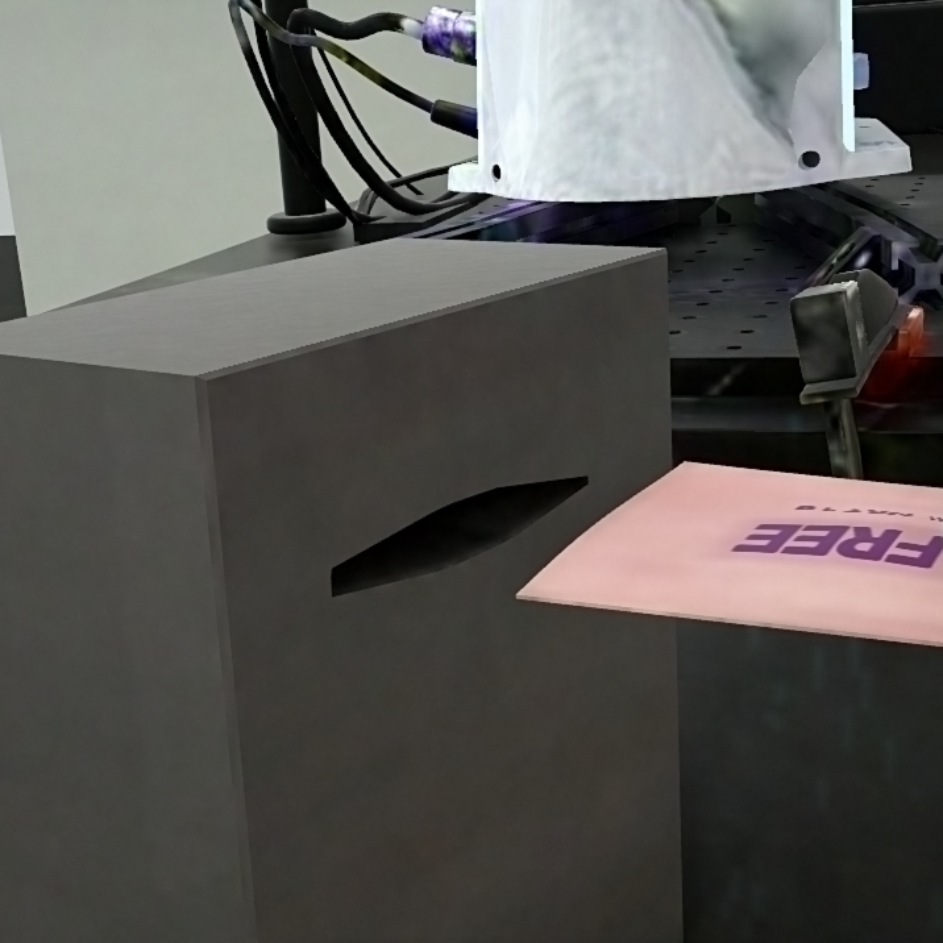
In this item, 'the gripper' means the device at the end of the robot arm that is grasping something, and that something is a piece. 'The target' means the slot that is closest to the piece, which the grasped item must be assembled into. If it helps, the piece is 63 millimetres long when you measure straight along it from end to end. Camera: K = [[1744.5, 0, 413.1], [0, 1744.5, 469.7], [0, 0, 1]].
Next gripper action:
Swing the piece's tail end 11 degrees towards the camera, pivoting on its leading end. Move the piece 2 mm down in the image and 15 mm away from the camera. Then slide it straight in.

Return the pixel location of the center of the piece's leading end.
(606, 519)

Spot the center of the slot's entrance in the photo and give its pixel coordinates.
(471, 527)

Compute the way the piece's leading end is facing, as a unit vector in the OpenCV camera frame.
[-0.88, -0.10, 0.46]

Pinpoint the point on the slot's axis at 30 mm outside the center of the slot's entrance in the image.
(777, 578)

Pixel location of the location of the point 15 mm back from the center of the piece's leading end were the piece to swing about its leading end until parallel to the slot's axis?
(790, 547)

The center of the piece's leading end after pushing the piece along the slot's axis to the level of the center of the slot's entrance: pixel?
(371, 483)
